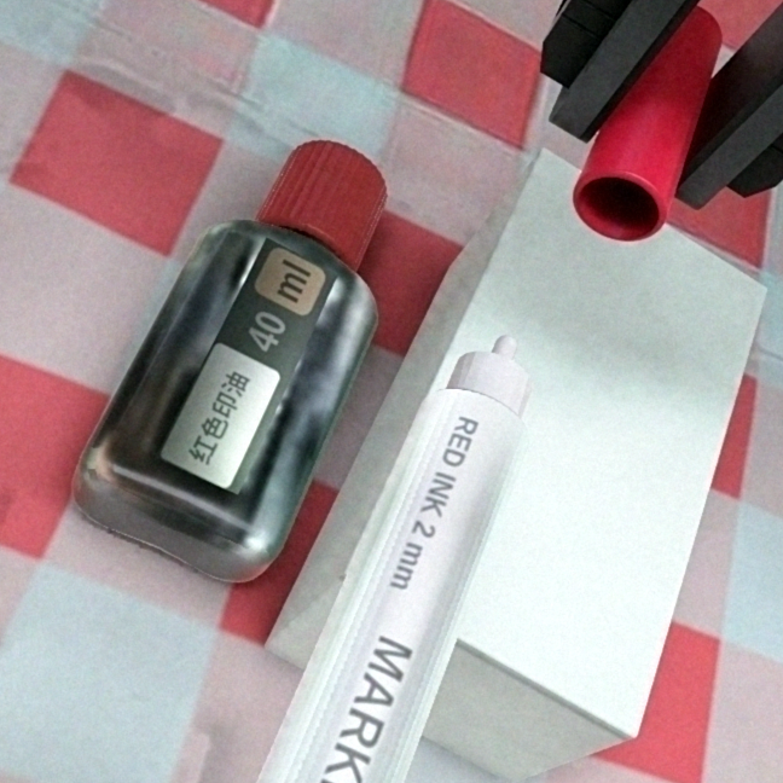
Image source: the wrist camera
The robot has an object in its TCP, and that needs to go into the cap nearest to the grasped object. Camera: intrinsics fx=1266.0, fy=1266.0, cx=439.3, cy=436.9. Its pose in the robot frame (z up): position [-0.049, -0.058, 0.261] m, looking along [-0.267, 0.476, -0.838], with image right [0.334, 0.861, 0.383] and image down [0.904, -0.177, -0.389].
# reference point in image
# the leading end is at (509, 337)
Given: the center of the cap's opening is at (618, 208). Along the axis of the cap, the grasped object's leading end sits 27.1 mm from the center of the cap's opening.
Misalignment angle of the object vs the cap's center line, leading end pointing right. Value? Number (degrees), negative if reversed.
-0.3

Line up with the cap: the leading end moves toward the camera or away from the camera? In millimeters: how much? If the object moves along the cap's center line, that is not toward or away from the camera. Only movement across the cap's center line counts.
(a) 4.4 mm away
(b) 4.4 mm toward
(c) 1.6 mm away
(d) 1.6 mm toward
d

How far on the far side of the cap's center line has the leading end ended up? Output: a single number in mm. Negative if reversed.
1.6

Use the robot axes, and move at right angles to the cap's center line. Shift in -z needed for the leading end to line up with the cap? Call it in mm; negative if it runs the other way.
-3.4

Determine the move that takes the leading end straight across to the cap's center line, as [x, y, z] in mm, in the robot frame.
[4.6, 5.0, 3.4]

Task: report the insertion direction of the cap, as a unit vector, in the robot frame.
[-0.74, 0.68, 0.00]

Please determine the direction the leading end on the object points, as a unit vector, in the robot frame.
[-0.74, 0.67, 0.01]

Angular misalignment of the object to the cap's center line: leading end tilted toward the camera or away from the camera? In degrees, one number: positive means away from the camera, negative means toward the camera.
-0.7

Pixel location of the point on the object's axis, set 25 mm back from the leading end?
(448, 490)

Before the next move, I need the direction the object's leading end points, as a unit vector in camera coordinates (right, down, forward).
[0.33, -0.79, 0.51]

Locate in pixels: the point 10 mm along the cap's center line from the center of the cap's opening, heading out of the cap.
(599, 258)

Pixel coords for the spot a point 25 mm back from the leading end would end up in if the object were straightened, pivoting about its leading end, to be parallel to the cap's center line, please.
(447, 488)

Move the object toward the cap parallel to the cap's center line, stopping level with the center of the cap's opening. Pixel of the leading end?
(567, 197)
